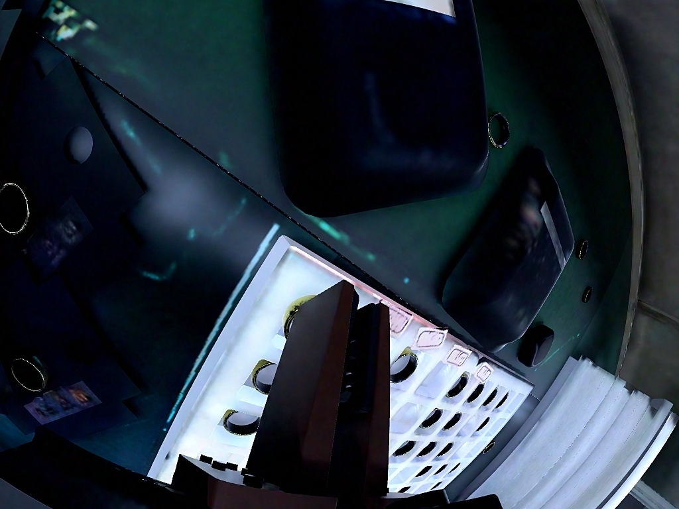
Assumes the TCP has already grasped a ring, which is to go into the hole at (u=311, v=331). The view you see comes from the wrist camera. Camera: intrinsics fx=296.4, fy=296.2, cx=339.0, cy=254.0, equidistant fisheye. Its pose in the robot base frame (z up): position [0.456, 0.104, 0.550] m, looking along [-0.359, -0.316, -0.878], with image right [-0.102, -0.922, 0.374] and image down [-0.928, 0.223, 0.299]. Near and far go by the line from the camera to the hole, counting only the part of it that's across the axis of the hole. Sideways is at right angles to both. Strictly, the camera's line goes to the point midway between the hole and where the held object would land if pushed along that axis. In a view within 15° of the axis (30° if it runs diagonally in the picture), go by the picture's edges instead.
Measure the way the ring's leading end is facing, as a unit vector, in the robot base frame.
[0.07, -0.16, -0.98]
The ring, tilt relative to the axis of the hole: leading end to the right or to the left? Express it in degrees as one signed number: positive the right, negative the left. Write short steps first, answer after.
Leading end at (311, 318)
10 mm back along its center line: (315, 334)
If it were straight, that would be at (319, 331)
The difference has a component of 4.6 px to the left
At about 2.68 px/mm, that's 4.6 / 2.68 = 1.7 mm
Its tail end leans asin(1.7 / 10) = 10° that way, so its leading end points to the right
Final answer: +10
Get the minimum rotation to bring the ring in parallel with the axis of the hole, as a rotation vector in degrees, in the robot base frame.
[9, 4, 0]
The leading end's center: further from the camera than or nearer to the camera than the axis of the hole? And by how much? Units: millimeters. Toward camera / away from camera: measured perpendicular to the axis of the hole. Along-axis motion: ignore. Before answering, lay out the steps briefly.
Leading end at (311, 318), hole at (311, 331)
Gap along the axis ≈ 9.1 mm
Pushed straight in, it lands at (305, 308)
Its miss has a component of 23.1 px nearer to the camera
Scale that way ≈ 1.89 px/mm
Offset = 23.1 / 1.89 = 12.2 mm
Final answer: Nearer, 12.2 mm
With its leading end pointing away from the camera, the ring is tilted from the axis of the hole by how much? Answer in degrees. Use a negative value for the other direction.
-2
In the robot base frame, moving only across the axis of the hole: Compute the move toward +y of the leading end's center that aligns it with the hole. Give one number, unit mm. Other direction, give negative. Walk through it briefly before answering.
Move to the right ≈ -2.9 mm, along [0.28, -0.96, 0.00]
Move further from the camera ≈ 12.2 mm, along [-0.96, -0.28, 0.00]
y: -2.9 × -0.96 + 12.2 × -0.28 = -0.6 mm
Final answer: -0.6
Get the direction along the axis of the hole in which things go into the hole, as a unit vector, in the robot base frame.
[0.00, 0.00, -1.00]
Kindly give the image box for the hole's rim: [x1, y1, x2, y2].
[269, 294, 350, 362]
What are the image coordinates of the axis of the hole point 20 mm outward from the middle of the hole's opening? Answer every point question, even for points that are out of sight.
(326, 357)
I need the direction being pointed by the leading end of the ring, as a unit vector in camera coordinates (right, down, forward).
[-0.23, -0.40, 0.89]
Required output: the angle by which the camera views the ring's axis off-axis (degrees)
37 degrees
